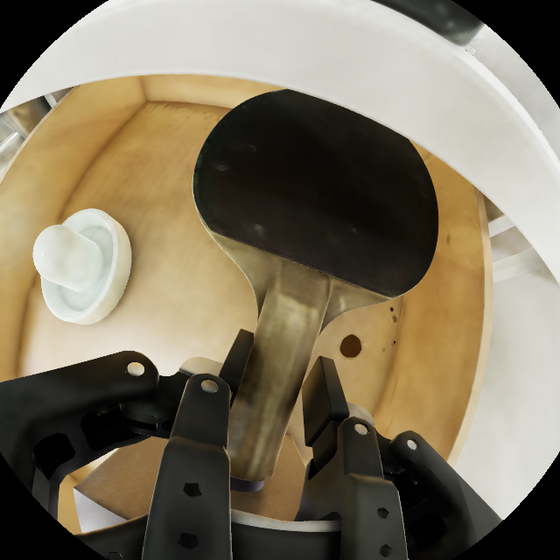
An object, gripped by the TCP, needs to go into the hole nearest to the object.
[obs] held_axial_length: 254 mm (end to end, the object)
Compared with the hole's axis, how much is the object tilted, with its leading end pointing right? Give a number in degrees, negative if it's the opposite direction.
-2.0
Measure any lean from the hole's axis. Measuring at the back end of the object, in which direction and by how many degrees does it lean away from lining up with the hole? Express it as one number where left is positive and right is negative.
-2.0°
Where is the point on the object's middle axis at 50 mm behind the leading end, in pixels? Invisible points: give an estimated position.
(270, 374)
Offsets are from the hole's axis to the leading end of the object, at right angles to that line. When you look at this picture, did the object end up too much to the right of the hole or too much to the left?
right
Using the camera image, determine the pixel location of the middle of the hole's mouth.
(229, 472)
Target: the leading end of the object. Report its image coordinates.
(238, 464)
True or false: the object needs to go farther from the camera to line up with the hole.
True
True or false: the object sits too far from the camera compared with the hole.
False
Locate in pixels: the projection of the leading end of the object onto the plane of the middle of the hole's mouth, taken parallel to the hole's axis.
(234, 476)
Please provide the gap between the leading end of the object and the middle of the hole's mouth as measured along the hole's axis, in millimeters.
8 mm
